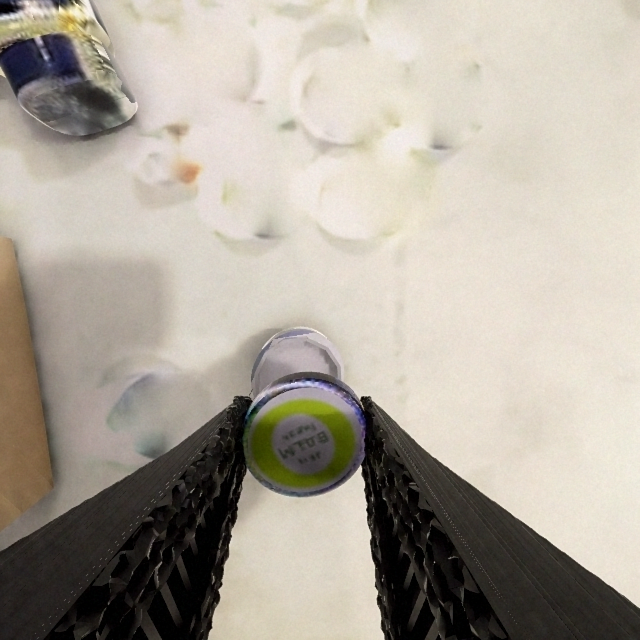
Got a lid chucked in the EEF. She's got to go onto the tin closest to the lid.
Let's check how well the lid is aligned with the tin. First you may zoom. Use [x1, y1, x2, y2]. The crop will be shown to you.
[180, 260, 450, 530]
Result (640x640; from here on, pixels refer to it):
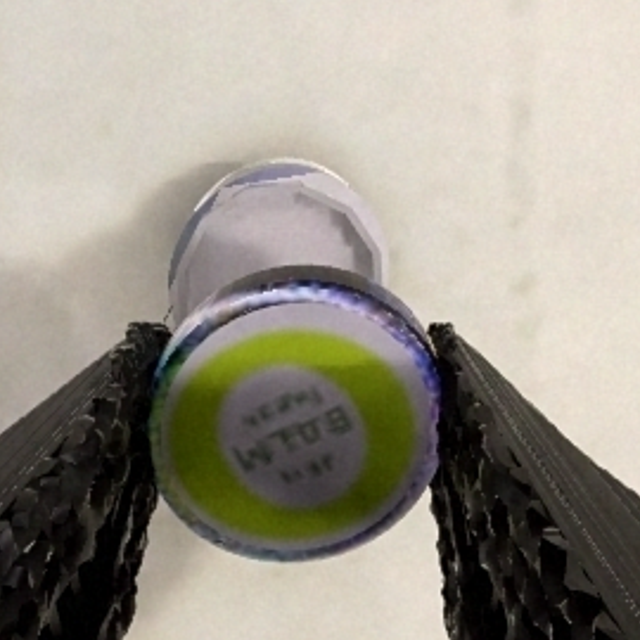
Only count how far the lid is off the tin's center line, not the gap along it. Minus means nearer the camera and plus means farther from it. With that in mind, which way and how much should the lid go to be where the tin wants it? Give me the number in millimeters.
-11.1 mm
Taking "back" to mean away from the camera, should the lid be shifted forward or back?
forward
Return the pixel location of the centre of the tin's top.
(281, 287)
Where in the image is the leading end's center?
(296, 402)
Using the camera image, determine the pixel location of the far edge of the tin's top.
(295, 387)
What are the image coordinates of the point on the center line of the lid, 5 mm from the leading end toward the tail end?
(295, 424)
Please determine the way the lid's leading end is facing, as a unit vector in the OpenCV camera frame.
[-0.02, -0.17, 0.99]
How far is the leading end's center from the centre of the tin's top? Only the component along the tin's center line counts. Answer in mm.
18.6 mm
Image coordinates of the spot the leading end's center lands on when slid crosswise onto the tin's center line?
(287, 327)
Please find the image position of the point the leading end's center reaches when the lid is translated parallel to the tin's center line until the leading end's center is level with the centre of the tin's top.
(289, 350)
